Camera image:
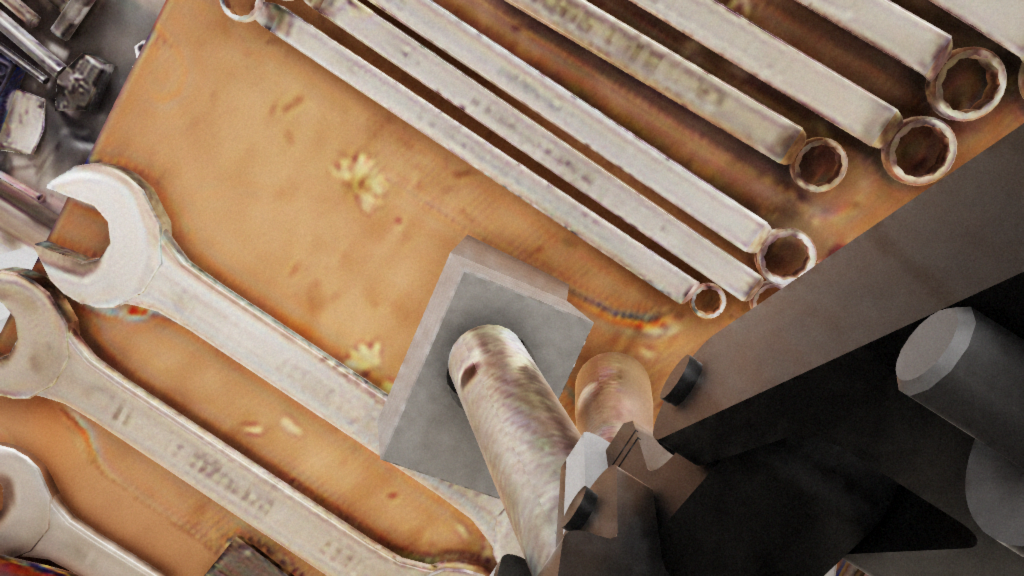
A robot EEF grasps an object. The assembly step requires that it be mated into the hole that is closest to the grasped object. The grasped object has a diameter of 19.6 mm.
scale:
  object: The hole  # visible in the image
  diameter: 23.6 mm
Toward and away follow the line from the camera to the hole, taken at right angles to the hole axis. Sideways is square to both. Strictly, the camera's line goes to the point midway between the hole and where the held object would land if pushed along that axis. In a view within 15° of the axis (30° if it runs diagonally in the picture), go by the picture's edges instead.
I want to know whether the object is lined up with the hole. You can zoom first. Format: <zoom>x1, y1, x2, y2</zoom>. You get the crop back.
<zoom>310, 260, 590, 540</zoom>
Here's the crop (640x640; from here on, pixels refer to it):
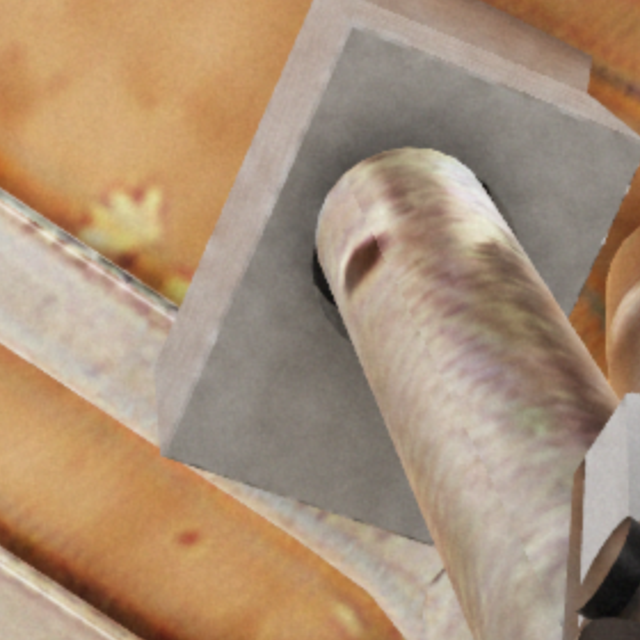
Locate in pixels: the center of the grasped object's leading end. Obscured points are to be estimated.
(405, 232)
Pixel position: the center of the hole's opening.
(416, 262)
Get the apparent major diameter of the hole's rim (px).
211 px
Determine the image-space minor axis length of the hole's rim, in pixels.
197 px
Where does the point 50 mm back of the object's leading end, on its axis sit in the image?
(521, 458)
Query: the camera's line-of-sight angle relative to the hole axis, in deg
20.2°
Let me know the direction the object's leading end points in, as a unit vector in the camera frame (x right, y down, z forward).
[-0.22, -0.29, 0.93]
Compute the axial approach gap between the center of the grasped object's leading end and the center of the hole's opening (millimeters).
5.2 mm
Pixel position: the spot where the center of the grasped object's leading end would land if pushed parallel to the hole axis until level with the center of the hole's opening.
(397, 219)
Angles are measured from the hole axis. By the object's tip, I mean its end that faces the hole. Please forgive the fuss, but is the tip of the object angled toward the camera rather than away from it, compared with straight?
Yes
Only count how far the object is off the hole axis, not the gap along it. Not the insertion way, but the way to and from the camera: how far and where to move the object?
5.6 mm farther from the camera
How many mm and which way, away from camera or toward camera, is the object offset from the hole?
5.6 mm toward the camera.
